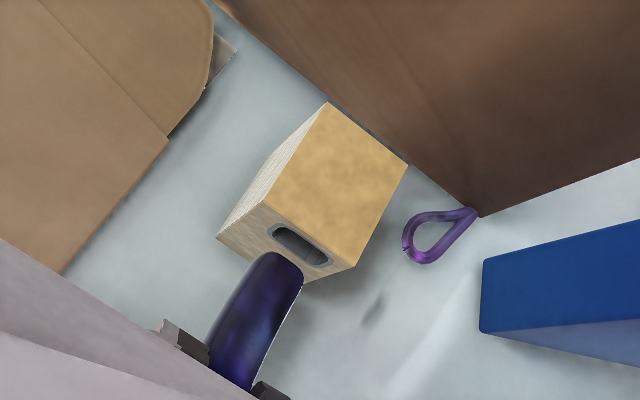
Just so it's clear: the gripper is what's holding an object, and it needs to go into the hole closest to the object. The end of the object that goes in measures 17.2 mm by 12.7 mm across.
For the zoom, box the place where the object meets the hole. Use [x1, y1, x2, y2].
[190, 150, 420, 380]
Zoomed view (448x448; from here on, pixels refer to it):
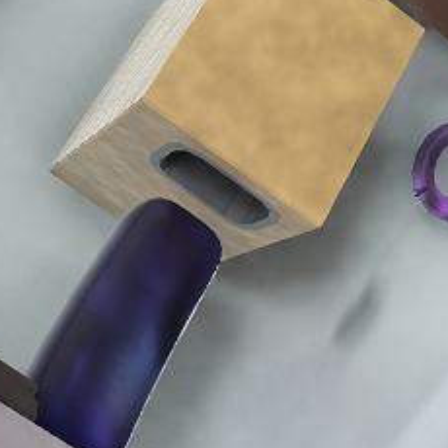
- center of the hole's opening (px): (213, 188)
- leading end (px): (183, 217)
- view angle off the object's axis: 67°
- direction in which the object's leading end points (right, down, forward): [0.43, -0.75, 0.50]
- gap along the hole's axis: 7 mm
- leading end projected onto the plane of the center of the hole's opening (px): (204, 182)
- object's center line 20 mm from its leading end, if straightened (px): (120, 324)

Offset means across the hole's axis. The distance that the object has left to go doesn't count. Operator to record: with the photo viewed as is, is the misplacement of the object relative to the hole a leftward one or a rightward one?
Leftward

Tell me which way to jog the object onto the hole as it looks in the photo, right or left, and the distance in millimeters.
Right, 2 millimeters

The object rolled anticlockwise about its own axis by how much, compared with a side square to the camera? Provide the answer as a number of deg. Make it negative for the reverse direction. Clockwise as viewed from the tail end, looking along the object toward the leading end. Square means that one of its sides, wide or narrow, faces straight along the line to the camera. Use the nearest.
-14

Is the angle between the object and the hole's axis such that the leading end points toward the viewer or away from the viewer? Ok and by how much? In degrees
4° away

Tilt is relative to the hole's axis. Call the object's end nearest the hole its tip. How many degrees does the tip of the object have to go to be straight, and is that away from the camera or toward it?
4°, toward the camera
